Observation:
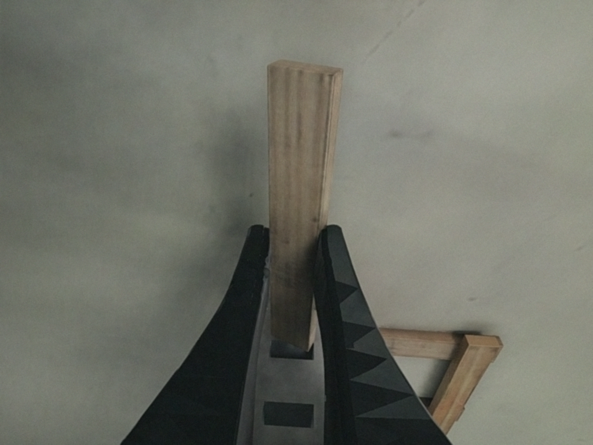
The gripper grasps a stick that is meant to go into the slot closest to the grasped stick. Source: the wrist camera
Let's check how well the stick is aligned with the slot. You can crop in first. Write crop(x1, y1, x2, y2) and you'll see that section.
crop(170, 210, 370, 410)
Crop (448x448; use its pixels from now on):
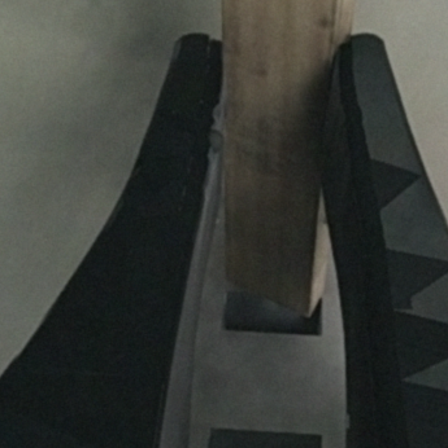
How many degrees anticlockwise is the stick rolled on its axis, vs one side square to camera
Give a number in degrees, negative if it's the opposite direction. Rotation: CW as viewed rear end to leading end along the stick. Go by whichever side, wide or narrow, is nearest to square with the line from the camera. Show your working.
Across its leading end, its midline runs from [233, 267] to [317, 303]
Square to the camera, that would run from [228, 283] to [321, 287]
So it's rolled about 24° clockwise
=> -24
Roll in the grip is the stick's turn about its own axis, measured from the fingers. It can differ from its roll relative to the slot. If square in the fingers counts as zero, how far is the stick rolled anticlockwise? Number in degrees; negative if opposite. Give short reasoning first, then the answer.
Across its leading end, its midline runs from [233, 267] to [317, 303]
Square in the fingers, that would run from [228, 284] to [321, 286]
So it's rolled about 25° clockwise
=> -25
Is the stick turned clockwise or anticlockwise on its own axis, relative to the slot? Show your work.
Across its leading end, its midline runs from [233, 267] to [317, 303]
Matched to the slot, that would run from [228, 282] to [321, 288]
So it's rolled about 23° clockwise
=> clockwise
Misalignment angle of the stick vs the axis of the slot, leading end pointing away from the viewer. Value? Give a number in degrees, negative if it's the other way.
1
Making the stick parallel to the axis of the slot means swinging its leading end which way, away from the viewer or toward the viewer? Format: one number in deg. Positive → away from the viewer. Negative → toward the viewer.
-1
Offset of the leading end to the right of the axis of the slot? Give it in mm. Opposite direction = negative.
0.0
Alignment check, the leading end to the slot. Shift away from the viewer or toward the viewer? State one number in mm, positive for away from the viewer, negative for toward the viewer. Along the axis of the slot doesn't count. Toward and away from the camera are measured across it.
-1.6
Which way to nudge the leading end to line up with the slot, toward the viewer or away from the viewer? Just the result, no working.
toward
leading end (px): [274, 285]
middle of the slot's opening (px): [272, 313]
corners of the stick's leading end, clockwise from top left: [242, 254], [324, 289], [309, 319], [224, 282]
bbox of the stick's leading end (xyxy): [224, 254, 324, 319]
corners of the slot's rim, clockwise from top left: [225, 291], [322, 297], [322, 336], [221, 329]
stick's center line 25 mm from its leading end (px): [278, 197]
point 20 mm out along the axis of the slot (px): [277, 245]
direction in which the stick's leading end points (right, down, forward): [-0.04, 0.80, 0.60]
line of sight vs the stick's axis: 35 degrees
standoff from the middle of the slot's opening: 6.4 mm
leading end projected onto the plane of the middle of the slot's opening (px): [273, 306]
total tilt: 2 degrees
